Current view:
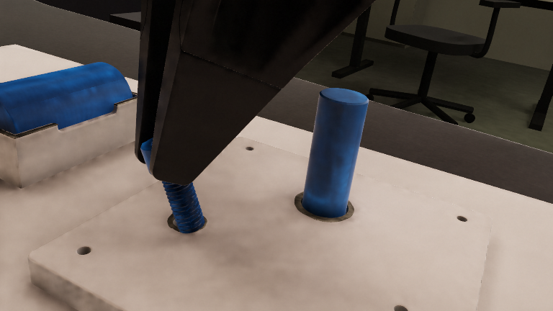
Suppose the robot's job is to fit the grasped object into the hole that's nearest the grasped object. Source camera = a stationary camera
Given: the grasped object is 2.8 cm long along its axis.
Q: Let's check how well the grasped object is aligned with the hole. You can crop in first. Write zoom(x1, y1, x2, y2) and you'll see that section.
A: zoom(120, 180, 250, 310)
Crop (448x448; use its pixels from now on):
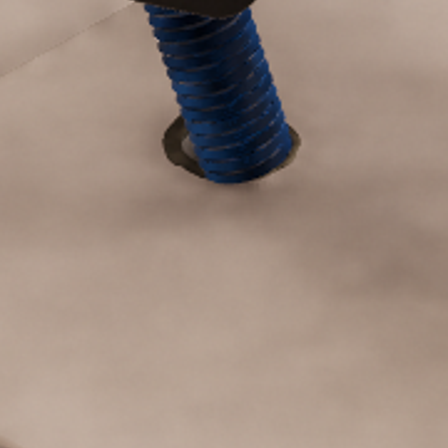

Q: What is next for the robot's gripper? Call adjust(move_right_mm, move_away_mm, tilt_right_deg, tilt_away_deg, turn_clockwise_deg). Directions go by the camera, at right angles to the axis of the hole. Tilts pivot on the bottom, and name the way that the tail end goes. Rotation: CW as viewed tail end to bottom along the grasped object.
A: adjust(-1.5, 8.5, 18, -4, 0)
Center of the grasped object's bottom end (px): [247, 157]
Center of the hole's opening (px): [231, 141]
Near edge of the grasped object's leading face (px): [245, 182]
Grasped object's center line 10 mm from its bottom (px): [213, 58]
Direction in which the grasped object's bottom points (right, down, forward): [0.21, 0.89, 0.40]
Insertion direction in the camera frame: [-0.11, 0.90, 0.42]
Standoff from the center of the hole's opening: 4.1 mm
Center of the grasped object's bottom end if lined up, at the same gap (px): [233, 104]
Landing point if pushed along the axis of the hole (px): [245, 195]
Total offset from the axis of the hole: 8.6 mm
